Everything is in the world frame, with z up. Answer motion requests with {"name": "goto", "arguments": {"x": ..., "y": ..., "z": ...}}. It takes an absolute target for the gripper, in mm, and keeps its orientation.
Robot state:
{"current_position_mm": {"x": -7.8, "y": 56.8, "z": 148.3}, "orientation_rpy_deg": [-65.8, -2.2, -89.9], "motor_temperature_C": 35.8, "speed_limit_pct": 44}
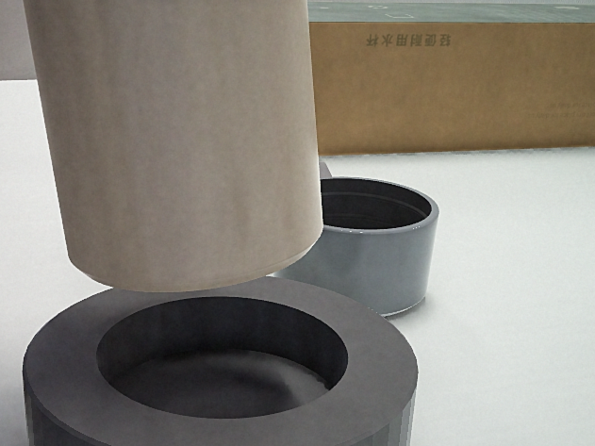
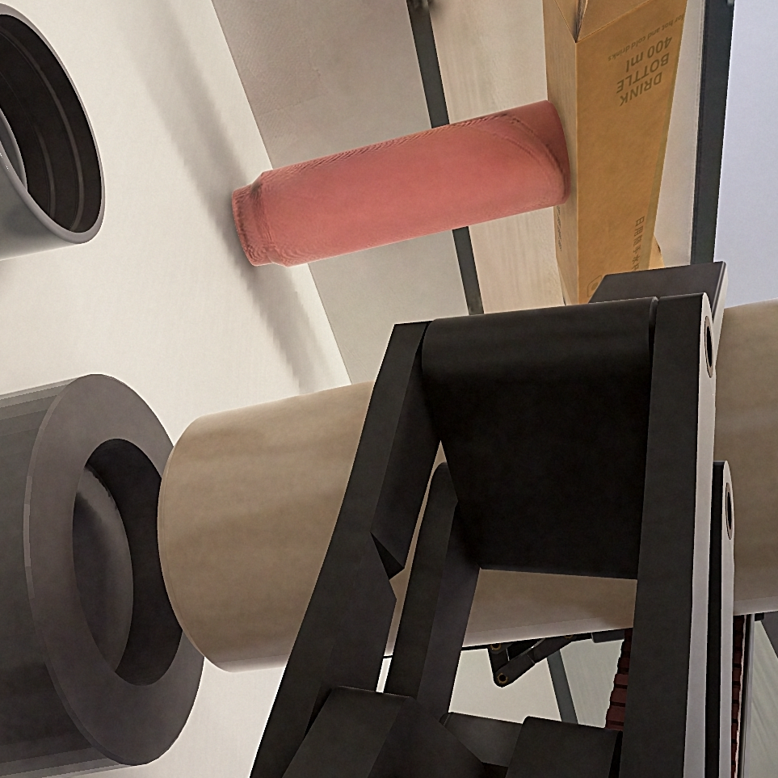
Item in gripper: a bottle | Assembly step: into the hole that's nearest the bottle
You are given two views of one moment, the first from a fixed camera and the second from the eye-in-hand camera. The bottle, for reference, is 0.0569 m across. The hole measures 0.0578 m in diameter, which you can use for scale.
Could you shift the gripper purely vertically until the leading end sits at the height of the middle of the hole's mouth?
{"name": "goto", "arguments": {"x": -7.8, "y": 56.8, "z": 124.8}}
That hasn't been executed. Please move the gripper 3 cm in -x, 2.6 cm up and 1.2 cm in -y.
{"name": "goto", "arguments": {"x": -37.8, "y": 44.8, "z": 174.3}}
